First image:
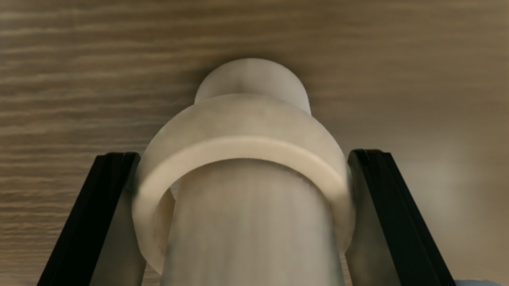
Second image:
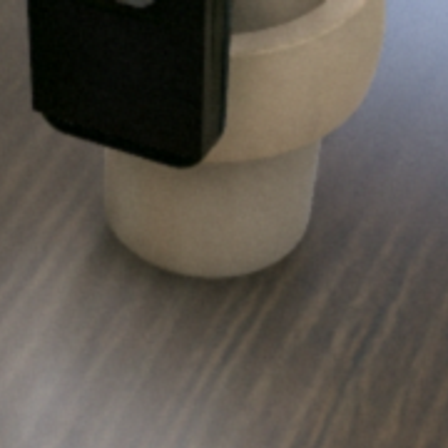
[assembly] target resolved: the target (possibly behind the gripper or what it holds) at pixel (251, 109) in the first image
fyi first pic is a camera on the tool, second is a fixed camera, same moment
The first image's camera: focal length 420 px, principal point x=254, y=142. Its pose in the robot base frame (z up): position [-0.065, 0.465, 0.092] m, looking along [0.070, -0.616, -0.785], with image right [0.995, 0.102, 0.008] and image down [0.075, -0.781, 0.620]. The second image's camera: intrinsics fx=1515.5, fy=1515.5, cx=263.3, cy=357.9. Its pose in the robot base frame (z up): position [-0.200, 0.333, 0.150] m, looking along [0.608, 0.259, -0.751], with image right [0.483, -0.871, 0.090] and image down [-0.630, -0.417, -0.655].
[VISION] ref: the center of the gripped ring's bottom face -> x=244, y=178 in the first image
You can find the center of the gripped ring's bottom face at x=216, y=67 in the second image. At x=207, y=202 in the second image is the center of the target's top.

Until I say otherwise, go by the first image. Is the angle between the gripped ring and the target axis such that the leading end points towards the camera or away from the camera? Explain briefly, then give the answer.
If it were straight, the gripped ring would be seen about 43° from end-on
It's seen about 37° from end-on
Its tail end leans 43 - 37 = 6° towards the camera, so its leading end points away from the camera
So: Away
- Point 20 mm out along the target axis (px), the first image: x=252, y=160
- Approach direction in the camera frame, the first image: [-0.01, -0.62, 0.78]
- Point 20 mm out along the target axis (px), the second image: x=216, y=92
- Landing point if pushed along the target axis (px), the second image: x=204, y=210
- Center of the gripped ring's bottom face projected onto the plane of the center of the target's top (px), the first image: x=245, y=111
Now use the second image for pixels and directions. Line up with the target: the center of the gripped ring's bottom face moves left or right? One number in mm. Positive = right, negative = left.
0.3
